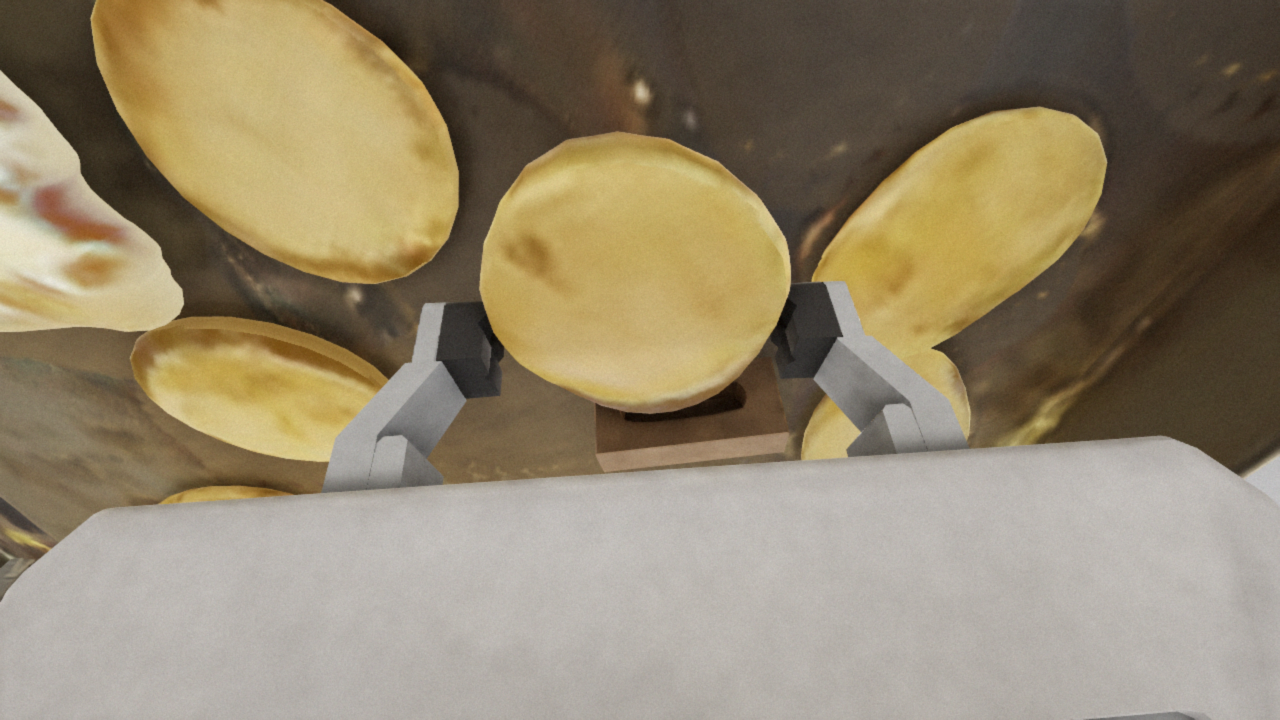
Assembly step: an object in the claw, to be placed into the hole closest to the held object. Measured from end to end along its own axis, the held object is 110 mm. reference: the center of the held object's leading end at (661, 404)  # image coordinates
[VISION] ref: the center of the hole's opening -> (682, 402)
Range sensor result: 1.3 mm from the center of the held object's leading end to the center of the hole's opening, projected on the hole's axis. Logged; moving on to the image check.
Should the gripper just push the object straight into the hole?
Not yet. Tilt the object's rear end 6 degrees away from the camera, pivoting on its leading end. Shift the object 7.1 mm right. Then push it straight in.
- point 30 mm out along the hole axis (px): (676, 354)
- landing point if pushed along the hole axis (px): (661, 406)
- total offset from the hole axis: 7.1 mm
